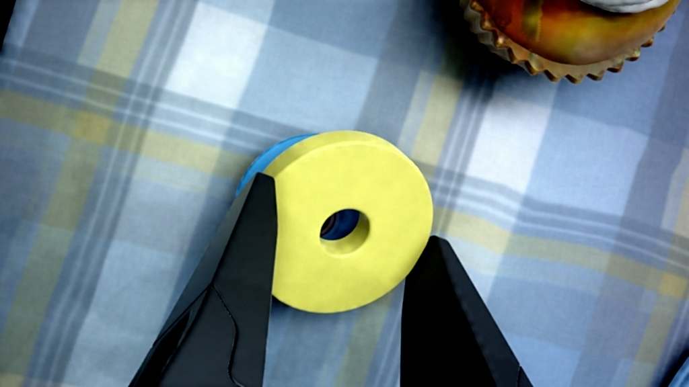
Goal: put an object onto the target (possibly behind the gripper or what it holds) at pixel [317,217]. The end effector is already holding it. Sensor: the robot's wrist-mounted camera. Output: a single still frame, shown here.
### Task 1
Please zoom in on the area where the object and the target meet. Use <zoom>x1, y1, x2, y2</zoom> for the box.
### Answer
<zoom>130, 17, 500, 387</zoom>
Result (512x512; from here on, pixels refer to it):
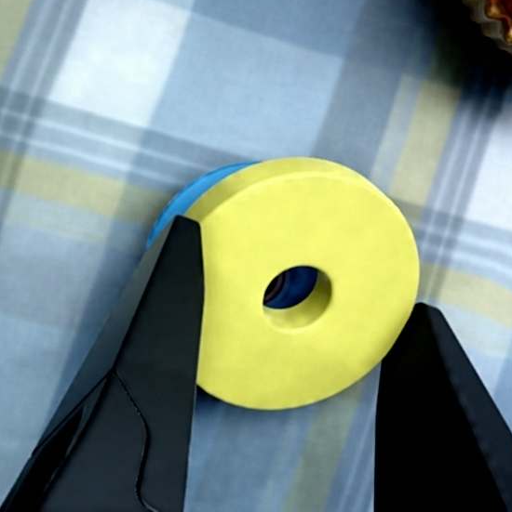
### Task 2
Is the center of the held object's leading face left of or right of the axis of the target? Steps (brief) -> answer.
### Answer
Leading end at (283, 277), target at (260, 278)
Gap along the axis ≈ 14.8 mm
Pushed straight on, it lands at (271, 272)
Its miss has a component of 11.6 px right
Scale that way ≈ 5.25 px/mm
Offset = 11.6 / 5.25 = 2.2 mm
Answer: Right
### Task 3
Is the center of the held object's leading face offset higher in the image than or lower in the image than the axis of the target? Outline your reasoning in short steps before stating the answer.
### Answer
Leading end at (283, 277), target at (260, 278)
Gap along the axis ≈ 14.8 mm
Pushed straight on, it lands at (271, 272)
Its miss has a component of 5.7 px up in the image
Scale that way ≈ 5.27 px/mm
Offset = 5.7 / 5.27 = 1.1 mm
Answer: Higher
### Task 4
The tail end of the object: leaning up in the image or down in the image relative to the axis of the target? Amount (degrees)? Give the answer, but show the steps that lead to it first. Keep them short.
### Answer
Leading end at (283, 277)
10 mm back along its center line: (302, 305)
If it were straight, that would be at (293, 282)
The difference has a component of 23.9 px down in the image
At about 6.2 px/mm, that's 23.9 / 6.2 = 3.9 mm
Its tail end leans asin(3.9 / 10) = 23° that way, so its leading end points up in the image
Answer: Down, 23°
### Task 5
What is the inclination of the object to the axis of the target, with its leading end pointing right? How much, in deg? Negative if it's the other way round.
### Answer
-9
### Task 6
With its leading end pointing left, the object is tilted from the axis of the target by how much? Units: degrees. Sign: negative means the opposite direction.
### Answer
9
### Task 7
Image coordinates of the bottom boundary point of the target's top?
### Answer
(260, 394)
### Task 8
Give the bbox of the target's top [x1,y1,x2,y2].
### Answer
[141, 161, 372, 393]
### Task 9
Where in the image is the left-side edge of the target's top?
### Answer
(140, 279)
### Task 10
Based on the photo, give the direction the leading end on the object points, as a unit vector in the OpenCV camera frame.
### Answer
[-0.31, -0.41, 0.86]
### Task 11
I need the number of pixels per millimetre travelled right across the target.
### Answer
5.3
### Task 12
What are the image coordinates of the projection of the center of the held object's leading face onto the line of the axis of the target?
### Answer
(271, 284)
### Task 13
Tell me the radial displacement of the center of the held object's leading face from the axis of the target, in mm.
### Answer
2.5 mm
